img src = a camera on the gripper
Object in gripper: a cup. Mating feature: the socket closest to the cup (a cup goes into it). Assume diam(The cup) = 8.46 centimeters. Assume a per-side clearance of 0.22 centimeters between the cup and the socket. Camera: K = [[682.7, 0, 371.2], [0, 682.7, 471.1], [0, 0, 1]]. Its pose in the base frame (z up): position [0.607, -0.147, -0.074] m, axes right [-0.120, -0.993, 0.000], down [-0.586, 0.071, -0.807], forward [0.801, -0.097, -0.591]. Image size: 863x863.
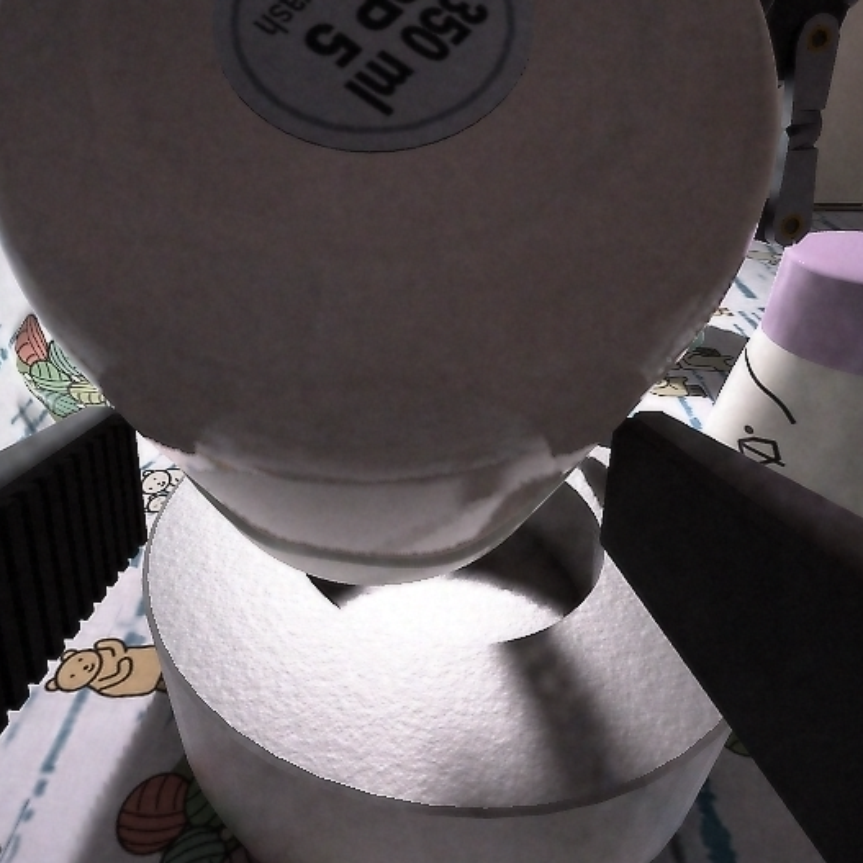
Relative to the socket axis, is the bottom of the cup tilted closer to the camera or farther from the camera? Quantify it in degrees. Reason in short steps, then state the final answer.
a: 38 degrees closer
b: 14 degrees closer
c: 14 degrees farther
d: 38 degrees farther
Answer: If it were straight, the cup would be seen about 60° from end-on
It's seen about 22° from end-on
Its upper end leans 60 - 22 = 38° closer to the camera, so its bottom points farther from the camera
Answer: d
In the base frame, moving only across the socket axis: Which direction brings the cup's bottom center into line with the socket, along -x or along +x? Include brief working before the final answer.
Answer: Move right ≈ 19.1 mm, along [-0.20, -0.98, 0.00]
Move farther from the camera ≈ 20.2 mm, along [0.98, -0.20, 0.00]
x: 19.1 × -0.2 + 20.2 × 0.98 = 16.0 mm
Answer: +x
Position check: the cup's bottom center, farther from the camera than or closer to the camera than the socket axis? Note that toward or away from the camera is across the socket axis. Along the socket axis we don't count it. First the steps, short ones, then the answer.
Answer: Bottom at [376, 395], socket at [446, 523]
Gap along the axis ≈ 53.3 mm
Pushed straight in, it lands at [375, 568]
Its miss has a component of 48.7 px closer to the camera
Scale that way ≈ 2.41 px/mm
Offset = 48.7 / 2.41 = 20.2 mm
Answer: closer
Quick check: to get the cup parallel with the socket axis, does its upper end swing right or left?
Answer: left
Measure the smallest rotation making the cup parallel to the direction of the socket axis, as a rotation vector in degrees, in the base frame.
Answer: [5, 37, 0]
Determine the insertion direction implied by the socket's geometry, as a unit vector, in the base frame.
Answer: [0.00, 0.00, -1.00]
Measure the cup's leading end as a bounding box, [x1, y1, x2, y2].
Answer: [186, 232, 566, 585]
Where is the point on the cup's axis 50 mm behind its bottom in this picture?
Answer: [375, 269]
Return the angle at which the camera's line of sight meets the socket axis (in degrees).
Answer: 50 degrees
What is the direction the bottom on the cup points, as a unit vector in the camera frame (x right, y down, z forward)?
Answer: [0.01, 0.28, 0.96]
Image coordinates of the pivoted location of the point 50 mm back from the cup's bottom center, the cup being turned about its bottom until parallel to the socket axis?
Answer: [377, 152]
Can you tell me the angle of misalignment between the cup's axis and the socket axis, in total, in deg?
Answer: 38 degrees
